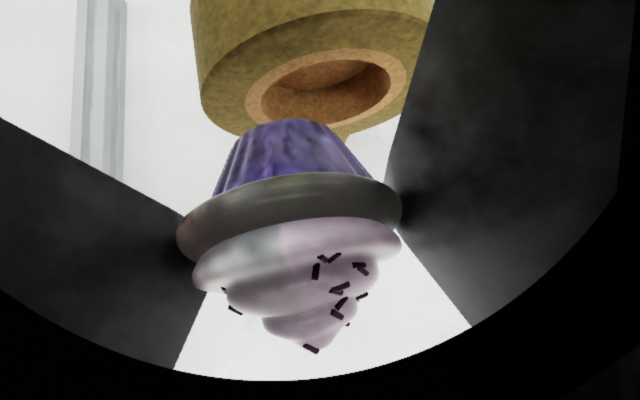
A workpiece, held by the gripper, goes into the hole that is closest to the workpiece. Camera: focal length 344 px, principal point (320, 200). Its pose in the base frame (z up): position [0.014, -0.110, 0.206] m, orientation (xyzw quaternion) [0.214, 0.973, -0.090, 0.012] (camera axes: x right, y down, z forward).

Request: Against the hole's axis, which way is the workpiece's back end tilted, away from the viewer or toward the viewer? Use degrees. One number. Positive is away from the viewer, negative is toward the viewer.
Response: -11
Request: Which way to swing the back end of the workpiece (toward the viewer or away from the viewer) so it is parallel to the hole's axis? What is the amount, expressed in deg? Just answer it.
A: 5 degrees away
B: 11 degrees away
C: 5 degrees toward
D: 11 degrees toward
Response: B
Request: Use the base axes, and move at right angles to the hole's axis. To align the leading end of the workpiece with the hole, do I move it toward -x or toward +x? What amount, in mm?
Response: -x, 14.0 mm
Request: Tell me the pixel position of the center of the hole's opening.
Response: (325, 98)
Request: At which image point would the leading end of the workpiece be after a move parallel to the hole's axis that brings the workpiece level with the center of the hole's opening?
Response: (274, 86)
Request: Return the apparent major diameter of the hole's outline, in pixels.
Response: 133 px
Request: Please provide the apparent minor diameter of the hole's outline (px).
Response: 62 px
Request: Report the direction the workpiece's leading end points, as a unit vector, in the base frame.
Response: [-0.22, -0.96, -0.19]
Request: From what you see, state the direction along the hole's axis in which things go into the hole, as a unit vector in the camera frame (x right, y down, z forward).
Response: [-0.17, -0.97, 0.18]
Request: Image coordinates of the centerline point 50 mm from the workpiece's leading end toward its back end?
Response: (316, 336)
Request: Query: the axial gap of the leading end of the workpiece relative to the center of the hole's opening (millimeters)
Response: 18.9 mm
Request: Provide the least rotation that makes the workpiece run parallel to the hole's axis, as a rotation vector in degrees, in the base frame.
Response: [-11, 3, -1]
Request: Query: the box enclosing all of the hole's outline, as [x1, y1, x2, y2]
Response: [260, 59, 391, 126]
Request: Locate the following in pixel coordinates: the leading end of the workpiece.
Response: (284, 147)
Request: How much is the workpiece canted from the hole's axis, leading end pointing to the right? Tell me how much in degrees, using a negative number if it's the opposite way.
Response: -1
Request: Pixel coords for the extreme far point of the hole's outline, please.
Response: (326, 124)
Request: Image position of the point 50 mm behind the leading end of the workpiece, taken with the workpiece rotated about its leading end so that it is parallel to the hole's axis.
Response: (315, 332)
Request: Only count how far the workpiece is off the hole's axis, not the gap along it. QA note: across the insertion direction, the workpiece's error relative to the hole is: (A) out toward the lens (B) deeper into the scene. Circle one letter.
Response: A
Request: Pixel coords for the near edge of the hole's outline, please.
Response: (324, 61)
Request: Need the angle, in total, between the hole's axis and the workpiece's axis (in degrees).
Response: 11 degrees
